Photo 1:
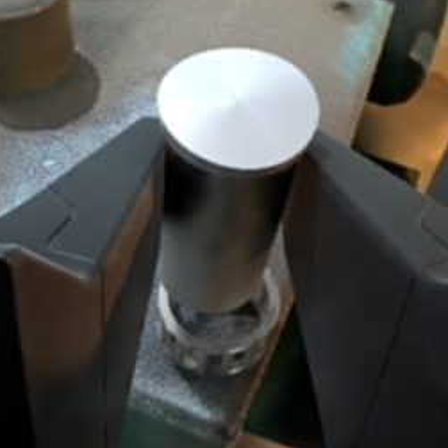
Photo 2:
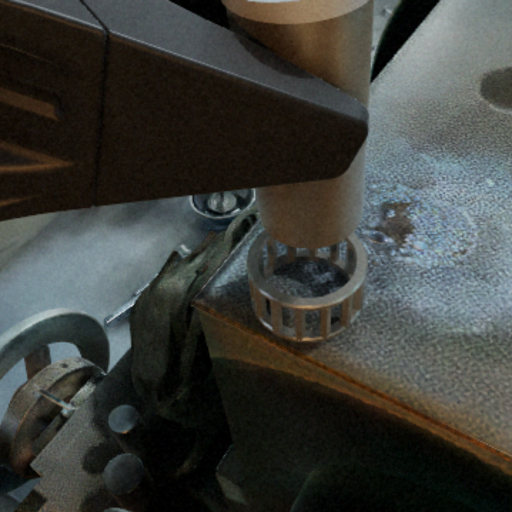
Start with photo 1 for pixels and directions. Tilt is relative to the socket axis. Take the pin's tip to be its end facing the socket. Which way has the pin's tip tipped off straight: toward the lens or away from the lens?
Away from the lens, by 2°.

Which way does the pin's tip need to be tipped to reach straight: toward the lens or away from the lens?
Toward the lens, by 2°.

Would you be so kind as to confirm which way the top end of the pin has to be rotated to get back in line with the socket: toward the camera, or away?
Away

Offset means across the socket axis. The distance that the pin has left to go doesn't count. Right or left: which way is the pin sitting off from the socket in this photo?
left
